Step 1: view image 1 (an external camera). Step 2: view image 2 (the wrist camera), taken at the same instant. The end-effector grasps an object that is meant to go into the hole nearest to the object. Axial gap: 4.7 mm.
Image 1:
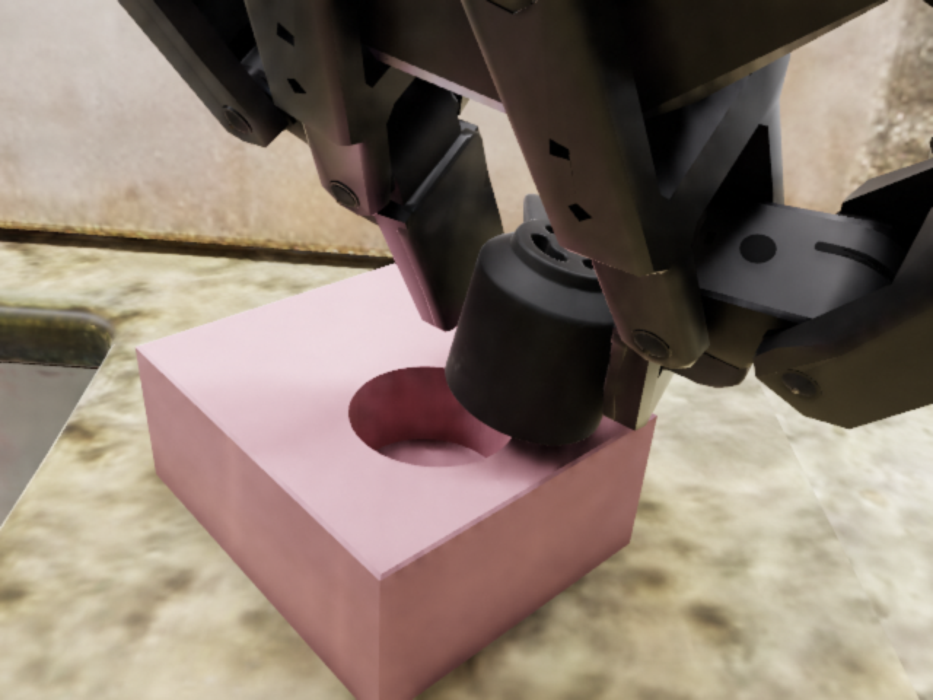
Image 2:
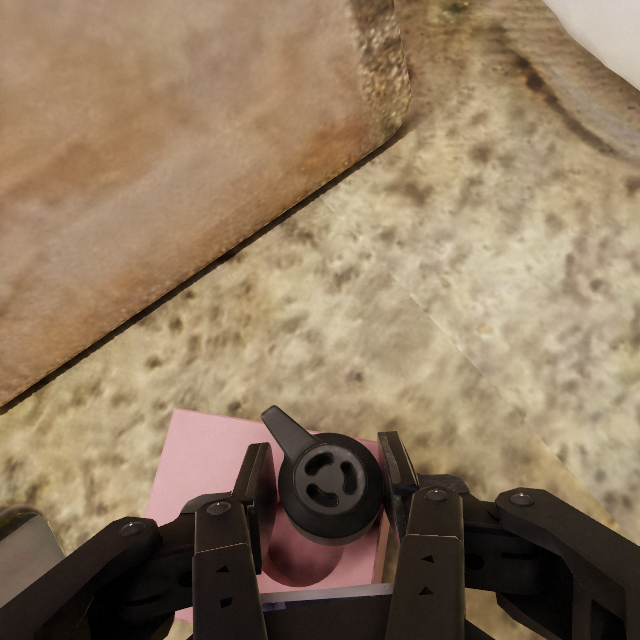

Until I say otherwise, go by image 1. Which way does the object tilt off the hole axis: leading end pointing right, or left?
Left
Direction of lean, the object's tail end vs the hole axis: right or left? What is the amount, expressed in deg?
11° right
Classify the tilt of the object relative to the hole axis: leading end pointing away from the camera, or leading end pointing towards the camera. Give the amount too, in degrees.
1° away
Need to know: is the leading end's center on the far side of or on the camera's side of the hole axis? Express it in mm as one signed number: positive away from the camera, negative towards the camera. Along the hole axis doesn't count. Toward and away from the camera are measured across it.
+2.8
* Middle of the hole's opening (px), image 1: (433, 412)
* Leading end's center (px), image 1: (523, 390)
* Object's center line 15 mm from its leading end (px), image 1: (547, 325)
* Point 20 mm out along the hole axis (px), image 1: (437, 320)
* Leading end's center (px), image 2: (331, 496)
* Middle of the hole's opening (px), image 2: (297, 534)
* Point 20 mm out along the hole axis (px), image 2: (282, 533)
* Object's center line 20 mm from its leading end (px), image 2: (331, 485)
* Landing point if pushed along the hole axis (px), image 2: (333, 497)
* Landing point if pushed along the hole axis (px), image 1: (520, 411)
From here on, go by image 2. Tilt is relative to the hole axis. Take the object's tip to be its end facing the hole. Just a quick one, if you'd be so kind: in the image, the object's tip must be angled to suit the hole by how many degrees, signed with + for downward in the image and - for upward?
-5°
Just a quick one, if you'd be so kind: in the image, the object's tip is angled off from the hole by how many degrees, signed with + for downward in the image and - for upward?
+5°
